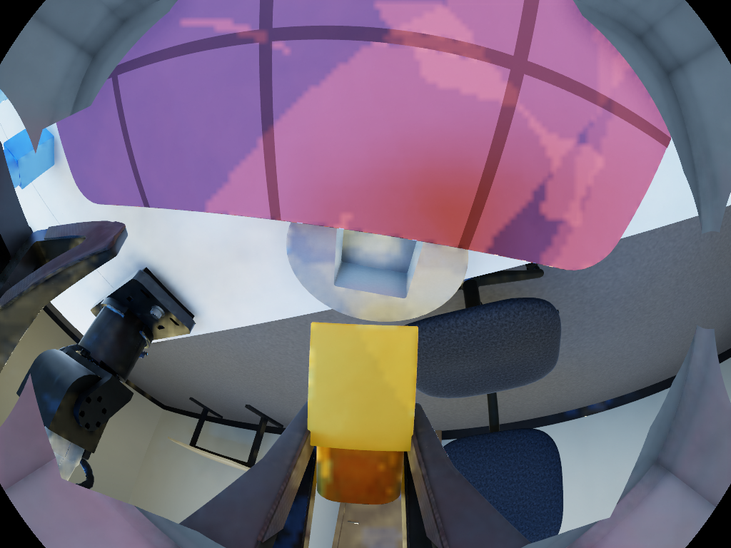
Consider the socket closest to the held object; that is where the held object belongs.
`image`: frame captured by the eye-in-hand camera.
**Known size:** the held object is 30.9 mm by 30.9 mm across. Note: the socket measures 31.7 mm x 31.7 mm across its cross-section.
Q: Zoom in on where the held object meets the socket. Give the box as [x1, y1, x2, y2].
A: [200, 130, 610, 540]
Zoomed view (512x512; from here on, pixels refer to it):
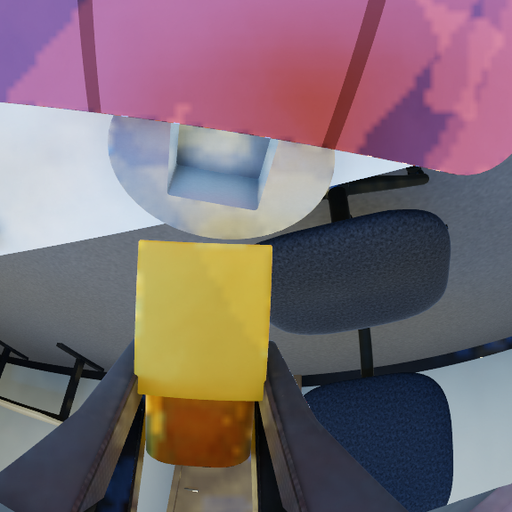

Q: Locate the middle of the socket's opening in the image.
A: [218, 169]

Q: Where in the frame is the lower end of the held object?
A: [207, 244]

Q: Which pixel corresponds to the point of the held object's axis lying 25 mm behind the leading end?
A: [203, 336]

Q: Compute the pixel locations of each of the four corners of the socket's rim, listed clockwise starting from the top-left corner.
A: [171, 119], [279, 139], [256, 210], [166, 194]

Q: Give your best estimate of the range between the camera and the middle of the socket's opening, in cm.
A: 11.4 cm

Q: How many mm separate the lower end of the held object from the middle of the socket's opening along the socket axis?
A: 27.6 mm

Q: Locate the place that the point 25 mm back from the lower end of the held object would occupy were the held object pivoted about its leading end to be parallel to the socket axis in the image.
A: [192, 330]

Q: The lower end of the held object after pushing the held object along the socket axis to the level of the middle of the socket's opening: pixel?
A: [219, 174]

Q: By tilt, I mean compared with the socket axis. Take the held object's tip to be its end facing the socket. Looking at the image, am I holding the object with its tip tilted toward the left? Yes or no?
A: Yes

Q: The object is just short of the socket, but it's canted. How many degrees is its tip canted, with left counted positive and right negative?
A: +8°

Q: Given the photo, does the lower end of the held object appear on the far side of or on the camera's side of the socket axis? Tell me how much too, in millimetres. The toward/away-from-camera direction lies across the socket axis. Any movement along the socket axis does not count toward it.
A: 2.2 mm to the far side

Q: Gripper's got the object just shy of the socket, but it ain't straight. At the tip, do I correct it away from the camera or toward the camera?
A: Away

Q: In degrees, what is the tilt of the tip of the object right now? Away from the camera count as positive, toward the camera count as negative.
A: -34°

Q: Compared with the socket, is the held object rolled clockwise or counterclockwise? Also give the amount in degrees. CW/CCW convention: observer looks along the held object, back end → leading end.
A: 6 degrees counterclockwise

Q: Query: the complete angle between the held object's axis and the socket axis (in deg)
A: 35
